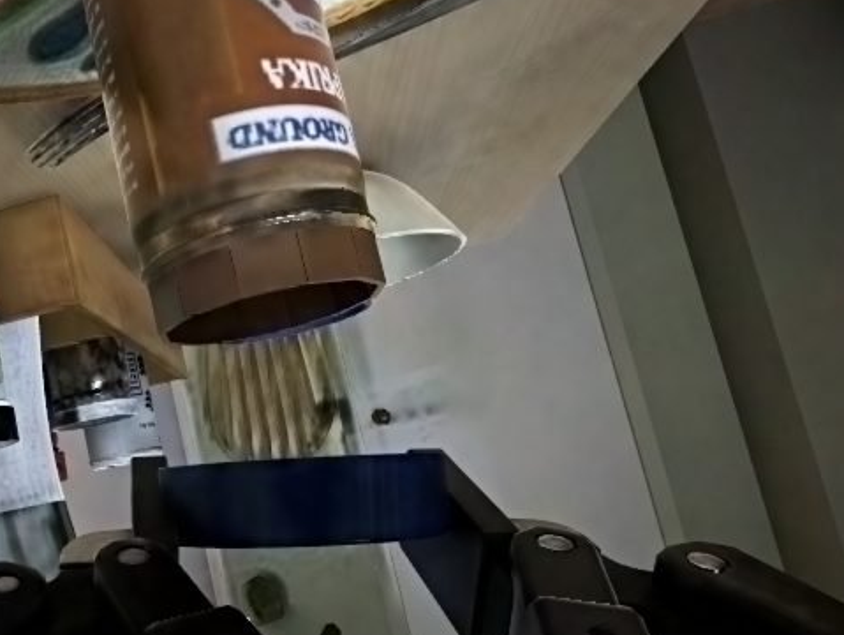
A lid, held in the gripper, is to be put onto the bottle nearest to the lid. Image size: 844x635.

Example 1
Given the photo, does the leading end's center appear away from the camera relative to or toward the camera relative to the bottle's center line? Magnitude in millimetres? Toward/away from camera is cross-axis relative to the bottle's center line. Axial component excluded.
7.5 mm toward

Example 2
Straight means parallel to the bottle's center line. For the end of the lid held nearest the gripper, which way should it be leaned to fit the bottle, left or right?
right

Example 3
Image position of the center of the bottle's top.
(269, 316)

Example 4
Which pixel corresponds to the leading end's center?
(297, 461)

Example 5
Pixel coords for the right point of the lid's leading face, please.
(443, 454)

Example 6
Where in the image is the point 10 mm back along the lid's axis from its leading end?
(301, 517)

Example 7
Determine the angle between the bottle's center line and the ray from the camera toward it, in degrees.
80

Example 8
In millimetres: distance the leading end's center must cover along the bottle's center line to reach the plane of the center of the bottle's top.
28.5 mm

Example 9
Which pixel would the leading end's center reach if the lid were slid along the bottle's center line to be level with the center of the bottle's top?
(262, 311)

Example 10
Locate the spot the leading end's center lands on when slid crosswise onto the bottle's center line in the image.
(302, 460)

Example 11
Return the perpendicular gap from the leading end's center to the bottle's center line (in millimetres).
7.6
